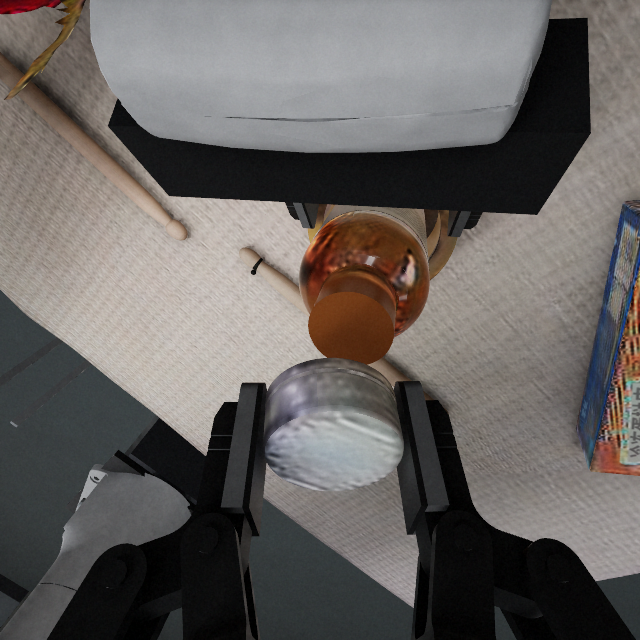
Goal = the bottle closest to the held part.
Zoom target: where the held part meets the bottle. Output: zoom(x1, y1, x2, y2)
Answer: zoom(240, 240, 540, 540)
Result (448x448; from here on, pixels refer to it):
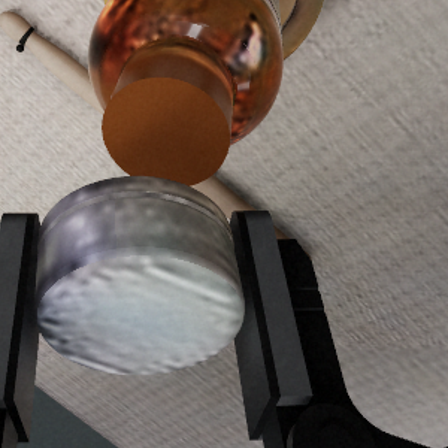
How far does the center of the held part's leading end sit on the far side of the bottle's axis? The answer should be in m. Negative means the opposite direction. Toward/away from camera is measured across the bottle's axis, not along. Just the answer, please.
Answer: 0.0033
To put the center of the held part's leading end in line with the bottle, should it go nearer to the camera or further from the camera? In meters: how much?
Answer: 0.0033 m nearer
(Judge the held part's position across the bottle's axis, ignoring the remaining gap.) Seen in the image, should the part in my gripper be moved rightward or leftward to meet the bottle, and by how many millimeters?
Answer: Leftward, 1.0 mm
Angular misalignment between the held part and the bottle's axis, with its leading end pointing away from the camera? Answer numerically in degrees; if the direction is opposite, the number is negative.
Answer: -5
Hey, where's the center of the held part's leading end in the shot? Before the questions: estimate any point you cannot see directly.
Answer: (134, 244)
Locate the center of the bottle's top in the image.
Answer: (164, 135)
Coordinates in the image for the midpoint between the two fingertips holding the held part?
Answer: (135, 257)
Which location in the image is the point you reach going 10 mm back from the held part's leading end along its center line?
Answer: (135, 284)
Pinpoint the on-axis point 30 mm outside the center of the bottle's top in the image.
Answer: (141, 206)
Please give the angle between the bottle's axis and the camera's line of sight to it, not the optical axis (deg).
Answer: 33
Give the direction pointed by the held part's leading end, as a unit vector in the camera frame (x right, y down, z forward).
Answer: [-0.01, -0.62, 0.78]
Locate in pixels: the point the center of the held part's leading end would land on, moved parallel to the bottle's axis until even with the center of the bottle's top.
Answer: (164, 147)
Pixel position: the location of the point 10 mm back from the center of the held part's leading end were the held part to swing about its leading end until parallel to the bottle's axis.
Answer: (124, 278)
